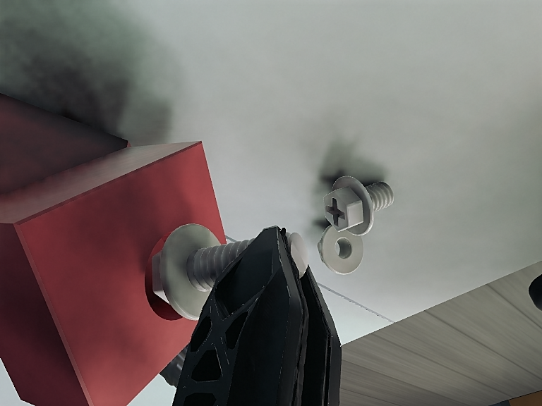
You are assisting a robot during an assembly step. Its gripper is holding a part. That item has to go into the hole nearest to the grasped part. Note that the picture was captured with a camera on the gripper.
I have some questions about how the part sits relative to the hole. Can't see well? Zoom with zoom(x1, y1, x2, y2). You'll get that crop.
zoom(40, 76, 370, 406)
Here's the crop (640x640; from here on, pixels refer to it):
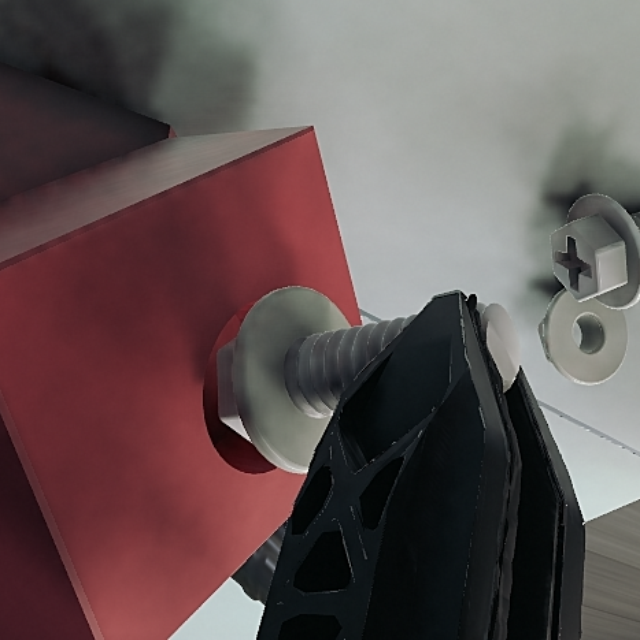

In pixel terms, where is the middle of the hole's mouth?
(269, 384)

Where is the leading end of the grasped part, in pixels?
(256, 385)

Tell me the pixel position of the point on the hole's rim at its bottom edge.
(255, 474)

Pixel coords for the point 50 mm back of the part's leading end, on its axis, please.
(482, 348)

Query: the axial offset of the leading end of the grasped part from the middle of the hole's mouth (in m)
0.0057 m

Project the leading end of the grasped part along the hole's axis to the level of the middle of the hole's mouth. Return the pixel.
(234, 383)

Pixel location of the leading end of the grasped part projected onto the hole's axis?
(290, 386)

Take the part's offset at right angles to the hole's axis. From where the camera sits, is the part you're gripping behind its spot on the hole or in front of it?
In front

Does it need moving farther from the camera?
Yes.

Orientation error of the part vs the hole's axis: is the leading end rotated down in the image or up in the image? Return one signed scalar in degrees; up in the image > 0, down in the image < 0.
-12

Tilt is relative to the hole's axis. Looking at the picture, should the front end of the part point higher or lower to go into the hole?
higher

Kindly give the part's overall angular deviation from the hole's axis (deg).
12°
